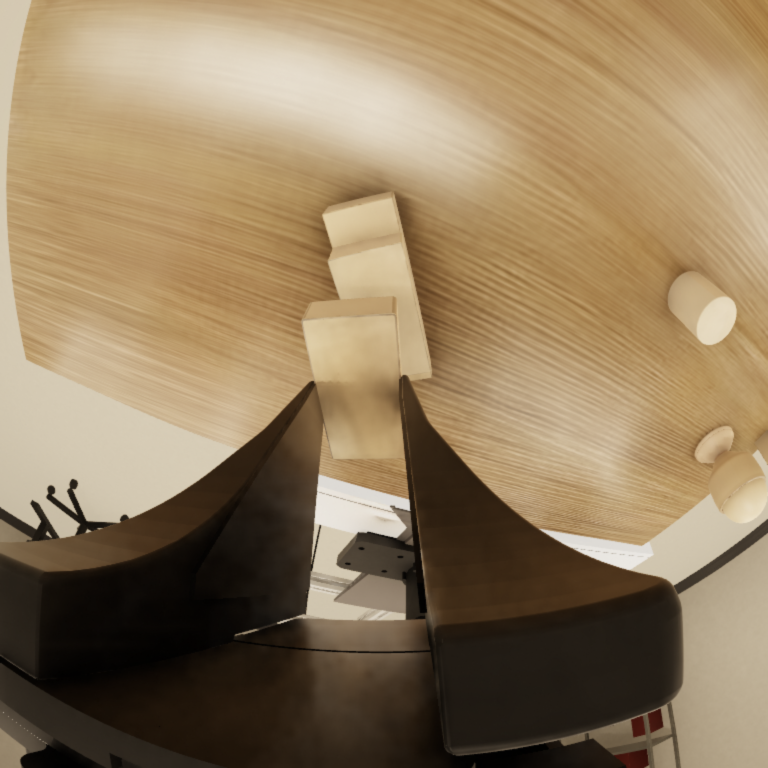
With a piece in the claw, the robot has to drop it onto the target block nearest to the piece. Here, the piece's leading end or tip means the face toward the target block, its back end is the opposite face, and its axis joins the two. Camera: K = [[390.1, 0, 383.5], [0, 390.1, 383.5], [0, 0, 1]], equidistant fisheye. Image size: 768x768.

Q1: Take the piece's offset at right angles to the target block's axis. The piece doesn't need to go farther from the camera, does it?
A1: No, it doesn't.

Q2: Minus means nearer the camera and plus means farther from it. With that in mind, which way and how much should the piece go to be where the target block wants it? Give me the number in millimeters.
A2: -10.1 mm

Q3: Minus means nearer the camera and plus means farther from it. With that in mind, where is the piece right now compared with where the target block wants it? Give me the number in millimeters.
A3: +10.1 mm

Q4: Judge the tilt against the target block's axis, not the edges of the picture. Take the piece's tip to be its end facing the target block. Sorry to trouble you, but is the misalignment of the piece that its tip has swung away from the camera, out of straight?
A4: Yes

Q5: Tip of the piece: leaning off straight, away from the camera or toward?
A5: Away

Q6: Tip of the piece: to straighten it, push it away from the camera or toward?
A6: Toward

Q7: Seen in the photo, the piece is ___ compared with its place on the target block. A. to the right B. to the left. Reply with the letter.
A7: B

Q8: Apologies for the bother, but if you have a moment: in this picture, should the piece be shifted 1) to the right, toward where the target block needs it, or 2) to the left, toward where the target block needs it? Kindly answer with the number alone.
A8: 1

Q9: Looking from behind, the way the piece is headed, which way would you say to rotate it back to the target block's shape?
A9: Counterclockwise.
